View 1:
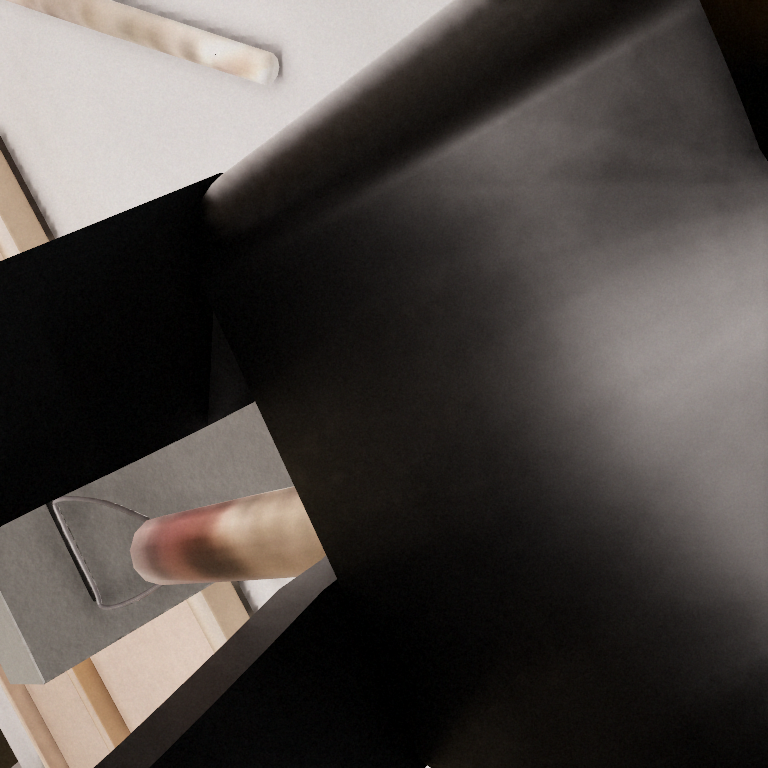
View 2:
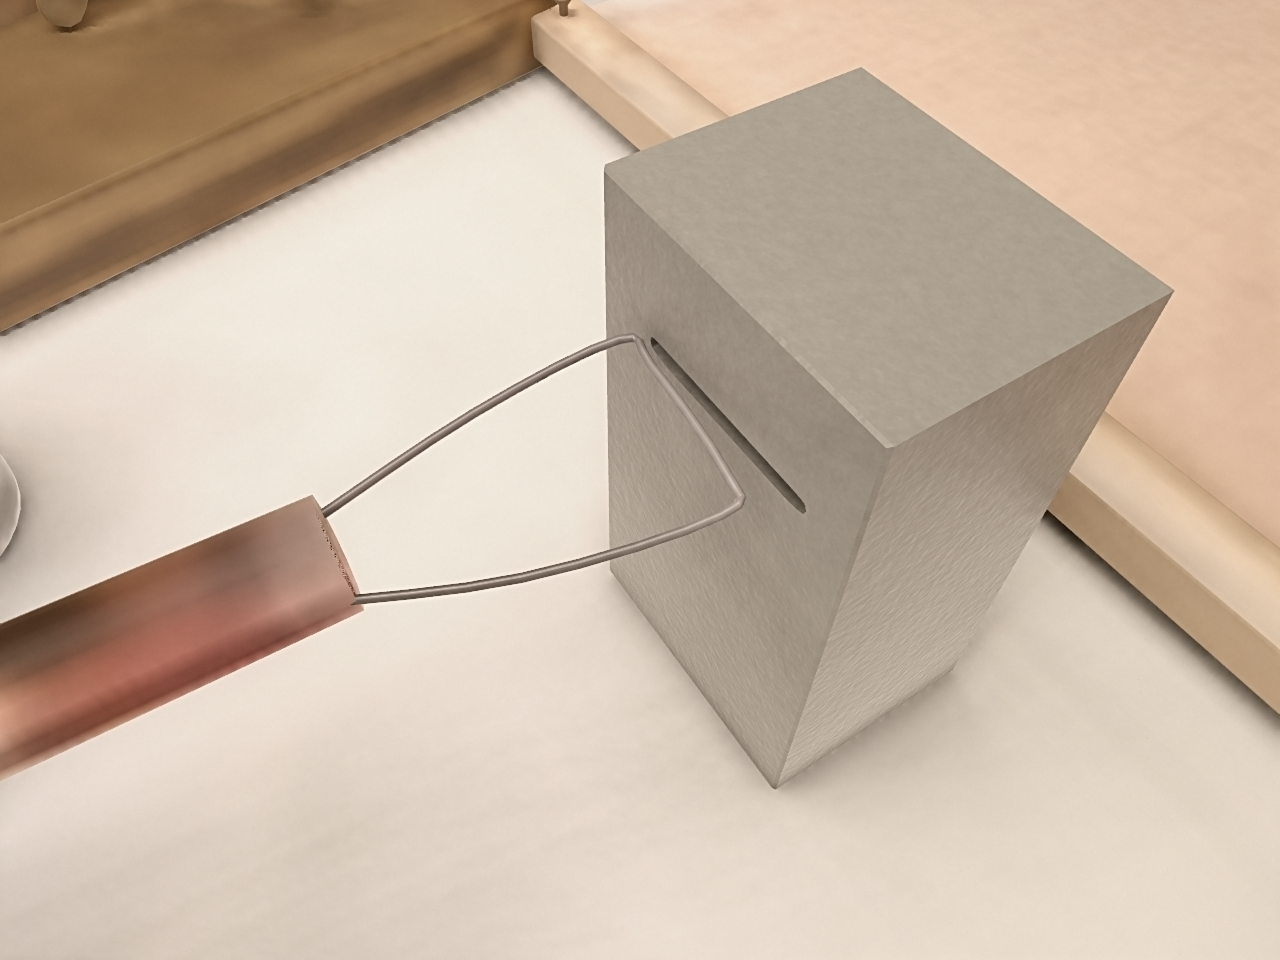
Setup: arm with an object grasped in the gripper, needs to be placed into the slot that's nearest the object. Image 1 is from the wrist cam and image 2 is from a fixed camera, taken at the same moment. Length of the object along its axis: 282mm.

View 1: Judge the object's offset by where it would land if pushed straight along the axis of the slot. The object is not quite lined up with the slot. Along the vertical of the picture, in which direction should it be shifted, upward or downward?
Upward
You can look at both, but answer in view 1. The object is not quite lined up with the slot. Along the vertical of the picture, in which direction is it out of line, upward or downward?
Downward
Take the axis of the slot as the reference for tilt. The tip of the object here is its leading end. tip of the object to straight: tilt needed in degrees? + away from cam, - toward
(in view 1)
+5°
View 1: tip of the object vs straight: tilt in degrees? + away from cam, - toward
-5°
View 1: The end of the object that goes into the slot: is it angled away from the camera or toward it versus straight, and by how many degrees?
Toward the camera, 5°
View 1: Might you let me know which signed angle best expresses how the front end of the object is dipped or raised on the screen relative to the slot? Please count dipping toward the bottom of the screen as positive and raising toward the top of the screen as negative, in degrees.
-6°
